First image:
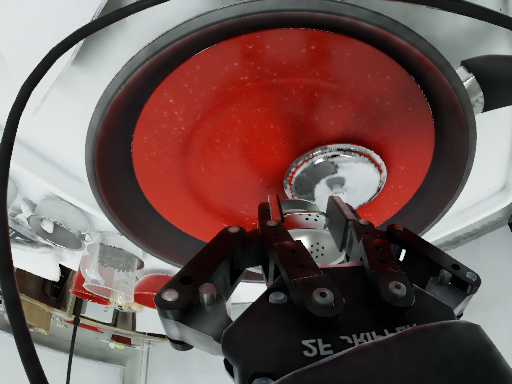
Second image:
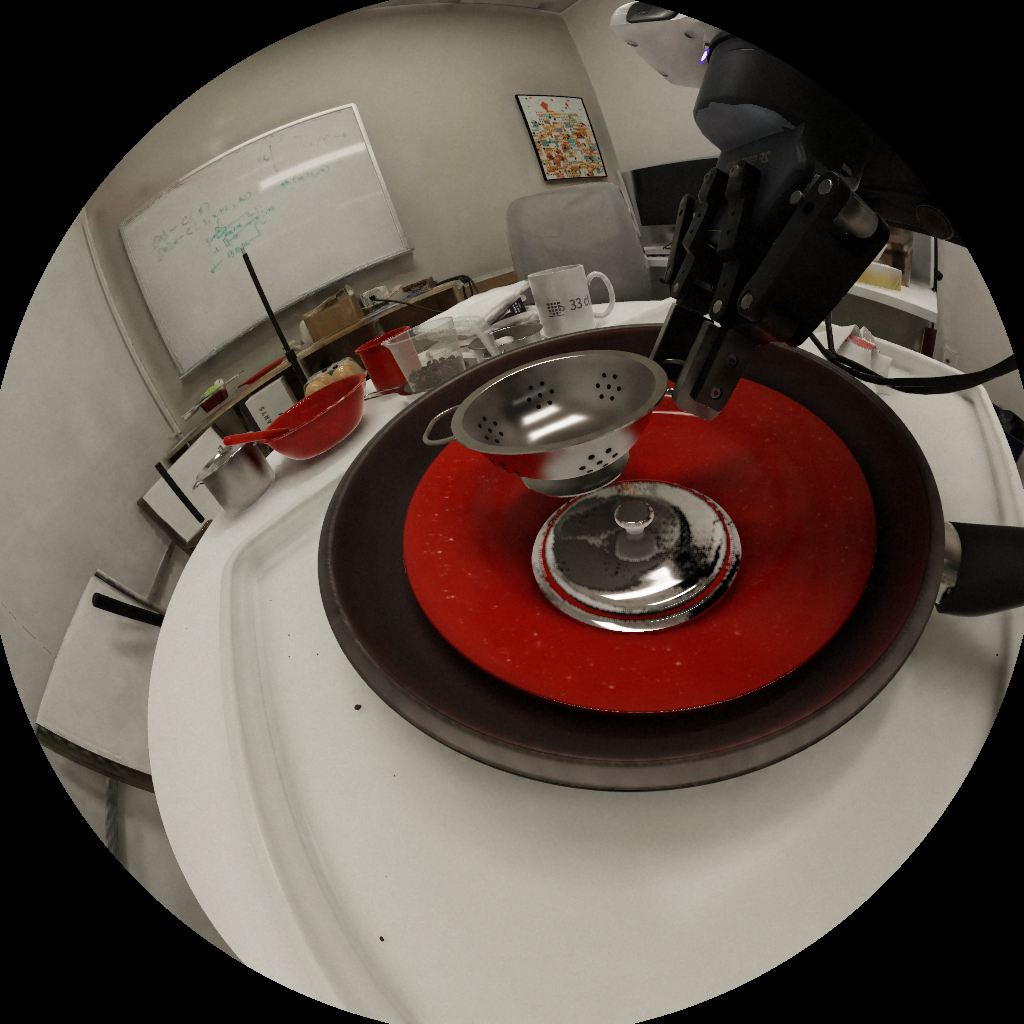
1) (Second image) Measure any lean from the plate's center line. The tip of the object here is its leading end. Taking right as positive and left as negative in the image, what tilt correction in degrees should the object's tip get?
-2°

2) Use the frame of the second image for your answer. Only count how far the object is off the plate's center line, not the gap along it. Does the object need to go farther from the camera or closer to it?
Farther from the camera, by 5.9 mm.

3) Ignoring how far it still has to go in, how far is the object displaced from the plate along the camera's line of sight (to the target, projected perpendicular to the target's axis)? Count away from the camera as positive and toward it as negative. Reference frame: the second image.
-5.9 mm

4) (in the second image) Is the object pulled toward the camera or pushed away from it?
pulled

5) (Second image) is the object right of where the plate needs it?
no

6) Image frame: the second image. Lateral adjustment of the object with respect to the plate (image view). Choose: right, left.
Right

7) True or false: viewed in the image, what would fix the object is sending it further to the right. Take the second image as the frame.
True
